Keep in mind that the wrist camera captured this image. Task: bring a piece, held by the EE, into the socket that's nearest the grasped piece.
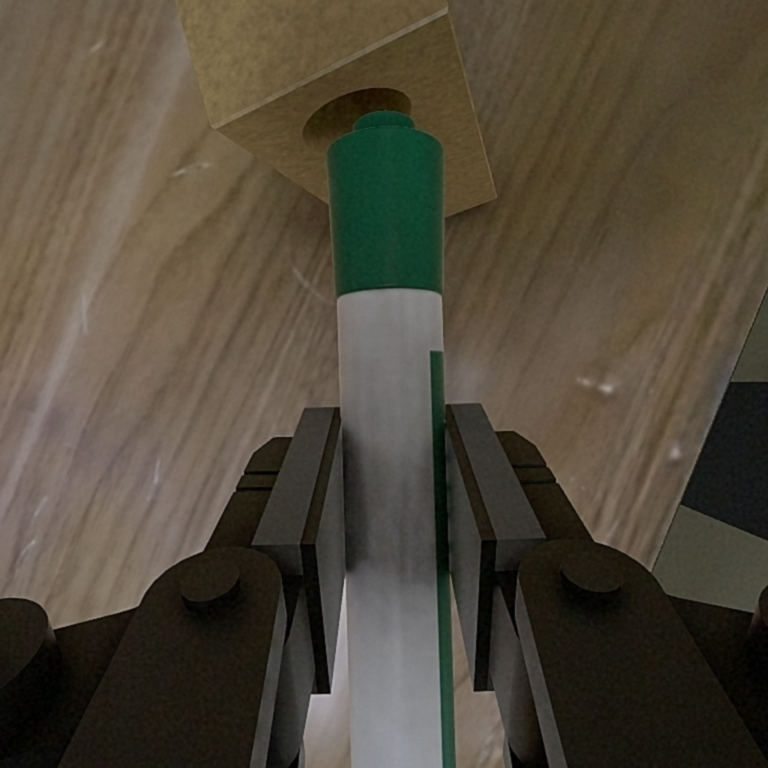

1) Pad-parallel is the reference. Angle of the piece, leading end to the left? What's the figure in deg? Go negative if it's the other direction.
0.0
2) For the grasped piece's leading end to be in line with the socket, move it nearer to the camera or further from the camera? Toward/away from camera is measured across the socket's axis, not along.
Further
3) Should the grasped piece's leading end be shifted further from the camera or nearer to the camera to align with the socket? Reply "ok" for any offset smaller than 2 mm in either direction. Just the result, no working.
Further
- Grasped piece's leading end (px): (384, 126)
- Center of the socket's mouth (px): (357, 124)
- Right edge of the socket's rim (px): (411, 105)
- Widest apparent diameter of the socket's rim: 114 px
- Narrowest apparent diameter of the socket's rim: 58 px
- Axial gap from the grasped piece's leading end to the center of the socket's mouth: 8 mm
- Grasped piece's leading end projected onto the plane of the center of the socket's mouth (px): (370, 77)
